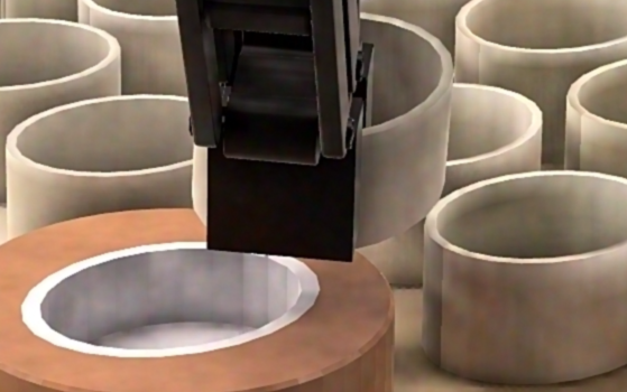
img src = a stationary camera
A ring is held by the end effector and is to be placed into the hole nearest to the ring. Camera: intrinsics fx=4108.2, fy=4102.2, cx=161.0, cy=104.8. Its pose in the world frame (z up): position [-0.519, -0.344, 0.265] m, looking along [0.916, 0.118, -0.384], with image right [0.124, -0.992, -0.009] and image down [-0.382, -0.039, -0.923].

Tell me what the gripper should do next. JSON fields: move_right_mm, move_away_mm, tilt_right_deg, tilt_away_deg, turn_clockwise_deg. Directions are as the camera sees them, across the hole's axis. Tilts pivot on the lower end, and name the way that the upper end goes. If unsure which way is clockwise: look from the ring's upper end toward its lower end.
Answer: {"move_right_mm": -19.0, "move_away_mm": -6.6, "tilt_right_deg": -2, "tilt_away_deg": 12, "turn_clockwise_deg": 0}

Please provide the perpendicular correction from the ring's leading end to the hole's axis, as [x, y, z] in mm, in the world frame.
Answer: [-8.6, 18.2, 0.0]

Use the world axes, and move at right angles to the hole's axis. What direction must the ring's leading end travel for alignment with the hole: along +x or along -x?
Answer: -x

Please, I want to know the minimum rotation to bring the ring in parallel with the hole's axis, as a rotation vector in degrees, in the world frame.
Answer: [-4, 12, 0]

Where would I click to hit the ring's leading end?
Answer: (318, 188)

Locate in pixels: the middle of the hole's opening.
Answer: (171, 297)

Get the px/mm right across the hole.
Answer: 7.8

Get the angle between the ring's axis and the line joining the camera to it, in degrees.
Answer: 54

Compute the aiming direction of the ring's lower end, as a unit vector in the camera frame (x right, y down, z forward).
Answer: [-0.03, 0.82, 0.57]

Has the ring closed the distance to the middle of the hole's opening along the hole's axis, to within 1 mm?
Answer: no

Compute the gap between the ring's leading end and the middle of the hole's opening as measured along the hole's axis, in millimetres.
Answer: 12

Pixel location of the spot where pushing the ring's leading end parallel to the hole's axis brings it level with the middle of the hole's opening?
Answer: (318, 275)
